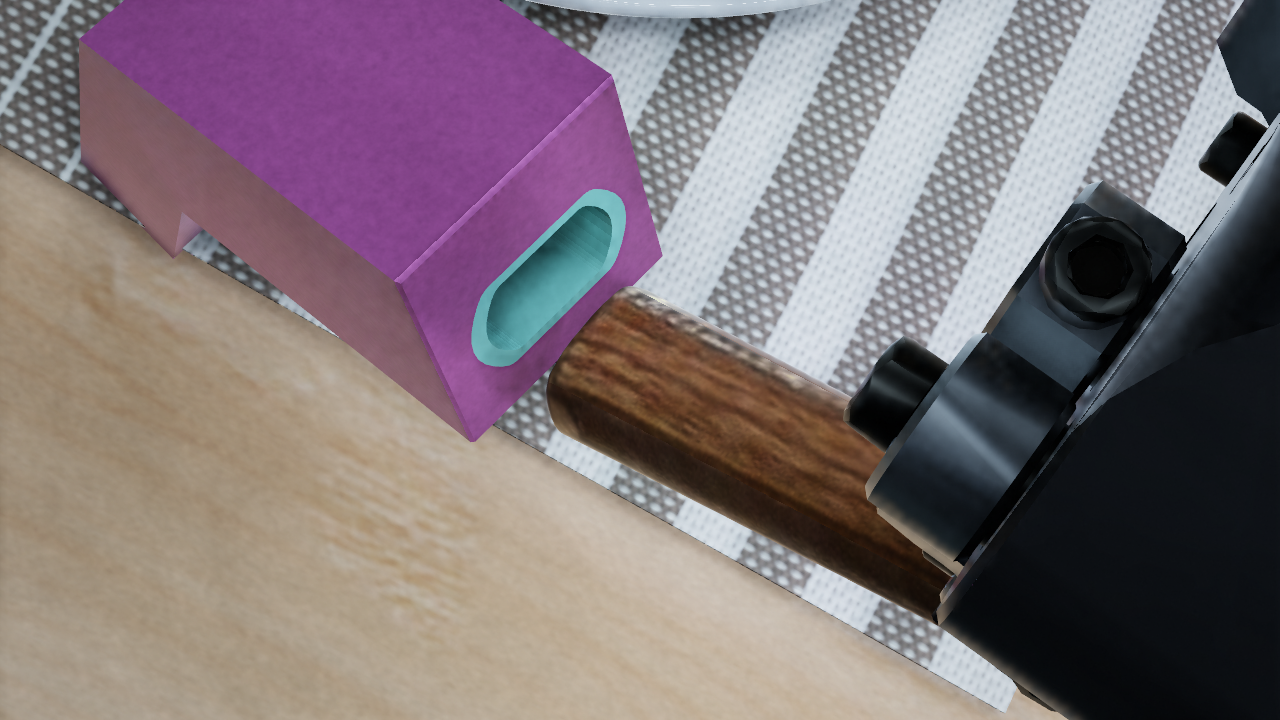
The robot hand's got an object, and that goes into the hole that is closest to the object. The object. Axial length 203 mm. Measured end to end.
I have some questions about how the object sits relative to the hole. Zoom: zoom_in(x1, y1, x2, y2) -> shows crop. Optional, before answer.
zoom_in(390, 60, 980, 650)
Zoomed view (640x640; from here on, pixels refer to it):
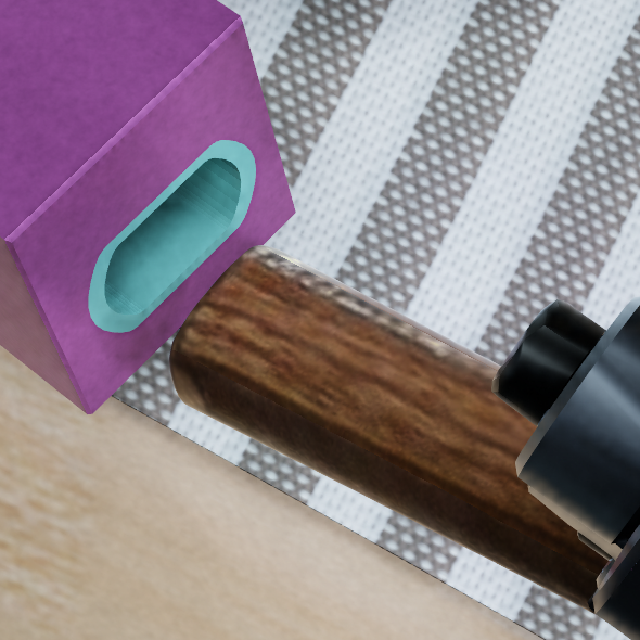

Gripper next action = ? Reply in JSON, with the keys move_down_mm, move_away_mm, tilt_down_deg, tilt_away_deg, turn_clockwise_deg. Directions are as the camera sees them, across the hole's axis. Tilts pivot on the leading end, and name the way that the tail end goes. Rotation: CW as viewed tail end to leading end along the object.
{"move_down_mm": -4.3, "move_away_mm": -1.7, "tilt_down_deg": 8, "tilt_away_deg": 5, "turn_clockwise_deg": 0}

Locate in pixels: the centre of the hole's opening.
(173, 237)

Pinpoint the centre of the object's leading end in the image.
(214, 317)

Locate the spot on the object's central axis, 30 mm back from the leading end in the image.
(439, 434)

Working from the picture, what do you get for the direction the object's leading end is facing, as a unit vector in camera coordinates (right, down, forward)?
[-0.76, -0.39, 0.52]

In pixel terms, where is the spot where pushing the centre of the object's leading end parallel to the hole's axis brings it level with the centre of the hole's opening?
(156, 273)
